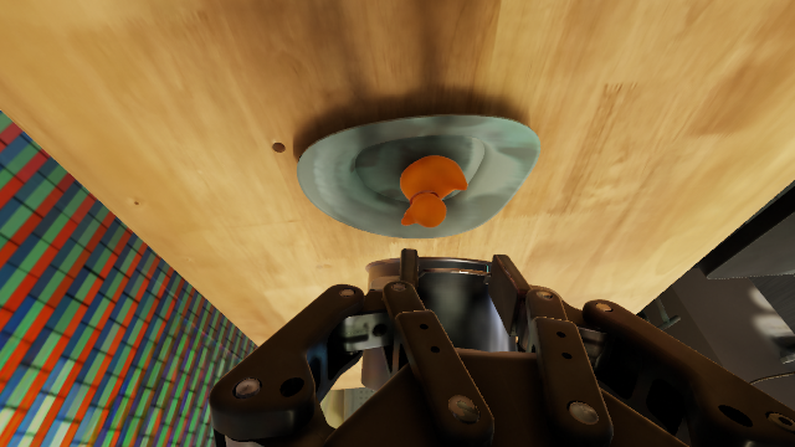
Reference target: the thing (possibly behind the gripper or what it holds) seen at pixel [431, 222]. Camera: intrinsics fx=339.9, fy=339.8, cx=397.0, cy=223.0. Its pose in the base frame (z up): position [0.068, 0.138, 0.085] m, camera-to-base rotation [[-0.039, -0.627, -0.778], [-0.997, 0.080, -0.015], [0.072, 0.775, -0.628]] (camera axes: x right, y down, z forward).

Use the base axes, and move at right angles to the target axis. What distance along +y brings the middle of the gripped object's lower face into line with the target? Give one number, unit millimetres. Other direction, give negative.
1
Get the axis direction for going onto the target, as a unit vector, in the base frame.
[0.00, 0.00, -1.00]
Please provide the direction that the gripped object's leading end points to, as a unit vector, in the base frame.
[0.37, -0.13, -0.92]
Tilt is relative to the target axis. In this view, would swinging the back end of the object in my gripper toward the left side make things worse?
Yes
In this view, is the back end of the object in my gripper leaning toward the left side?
Yes
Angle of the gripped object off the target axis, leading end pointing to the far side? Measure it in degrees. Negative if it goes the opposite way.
-20
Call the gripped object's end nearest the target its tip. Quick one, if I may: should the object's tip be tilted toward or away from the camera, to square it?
Away
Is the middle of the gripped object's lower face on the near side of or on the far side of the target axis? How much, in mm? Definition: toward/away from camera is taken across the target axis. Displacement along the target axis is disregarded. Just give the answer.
Far side, 9 mm
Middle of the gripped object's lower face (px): (439, 271)
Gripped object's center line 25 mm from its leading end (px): (438, 311)
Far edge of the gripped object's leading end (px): (445, 281)
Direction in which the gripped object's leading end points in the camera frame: [0.05, -0.95, 0.30]
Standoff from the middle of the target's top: 33 mm
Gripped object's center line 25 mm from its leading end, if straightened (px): (445, 307)
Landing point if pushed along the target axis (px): (432, 230)
